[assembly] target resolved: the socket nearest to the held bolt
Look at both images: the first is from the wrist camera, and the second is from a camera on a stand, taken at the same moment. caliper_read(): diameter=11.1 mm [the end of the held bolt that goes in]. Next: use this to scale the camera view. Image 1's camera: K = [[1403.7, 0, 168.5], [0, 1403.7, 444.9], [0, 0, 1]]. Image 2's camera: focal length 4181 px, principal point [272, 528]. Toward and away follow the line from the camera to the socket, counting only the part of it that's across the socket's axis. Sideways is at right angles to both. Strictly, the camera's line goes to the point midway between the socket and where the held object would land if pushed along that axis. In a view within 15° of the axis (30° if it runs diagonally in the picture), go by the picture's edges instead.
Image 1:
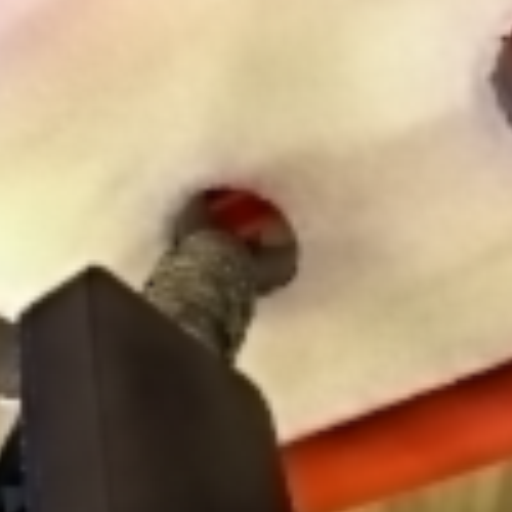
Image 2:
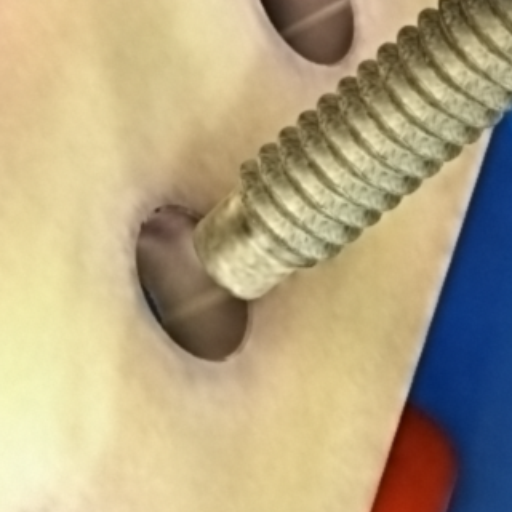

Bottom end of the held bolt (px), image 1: [217, 262]
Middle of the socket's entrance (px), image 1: [234, 243]
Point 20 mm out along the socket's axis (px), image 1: [175, 354]
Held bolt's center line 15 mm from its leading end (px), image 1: [190, 320]
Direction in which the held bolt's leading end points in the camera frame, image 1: [0.21, -0.49, 0.85]
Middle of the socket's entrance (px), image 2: [194, 283]
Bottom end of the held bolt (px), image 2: [223, 264]
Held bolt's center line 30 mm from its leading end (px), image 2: [467, 60]
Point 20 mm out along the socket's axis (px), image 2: [360, 200]
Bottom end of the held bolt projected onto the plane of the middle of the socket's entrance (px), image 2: [189, 281]
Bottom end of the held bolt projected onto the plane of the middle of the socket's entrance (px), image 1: [229, 240]
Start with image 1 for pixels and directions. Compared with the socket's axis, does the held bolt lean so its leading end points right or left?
Left
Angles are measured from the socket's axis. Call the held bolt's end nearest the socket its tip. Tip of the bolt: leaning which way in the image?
Left
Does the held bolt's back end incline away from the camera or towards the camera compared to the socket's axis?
Towards
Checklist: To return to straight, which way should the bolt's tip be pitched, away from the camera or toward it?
The tip should be pitched 15.1° toward the camera.
